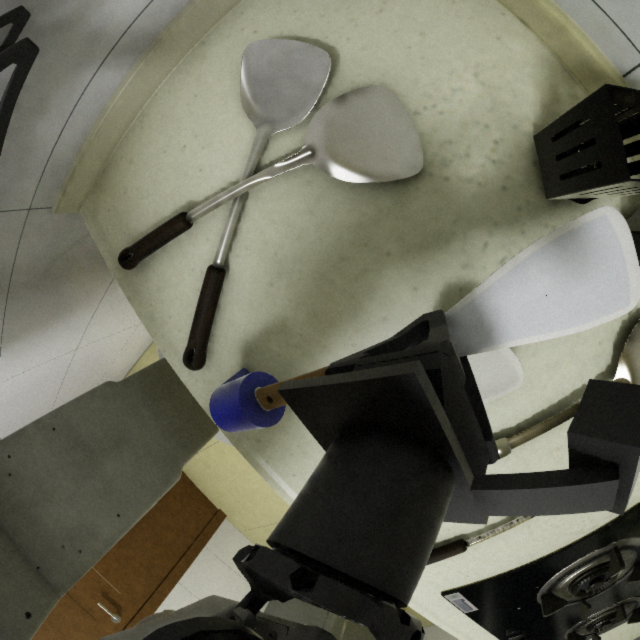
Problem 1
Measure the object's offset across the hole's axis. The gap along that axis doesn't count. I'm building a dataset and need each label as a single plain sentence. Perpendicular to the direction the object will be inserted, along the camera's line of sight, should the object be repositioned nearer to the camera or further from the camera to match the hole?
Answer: It should be repositioned further from the camera.
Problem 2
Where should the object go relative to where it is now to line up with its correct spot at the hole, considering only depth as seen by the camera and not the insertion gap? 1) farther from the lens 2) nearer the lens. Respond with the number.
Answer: 1
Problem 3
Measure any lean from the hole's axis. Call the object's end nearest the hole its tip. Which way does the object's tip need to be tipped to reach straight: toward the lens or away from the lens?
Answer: Away from the lens, by 11°.
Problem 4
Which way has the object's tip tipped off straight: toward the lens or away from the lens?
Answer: Toward the lens, by 11°.
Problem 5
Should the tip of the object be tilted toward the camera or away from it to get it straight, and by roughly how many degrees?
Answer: Away from the camera, 11°
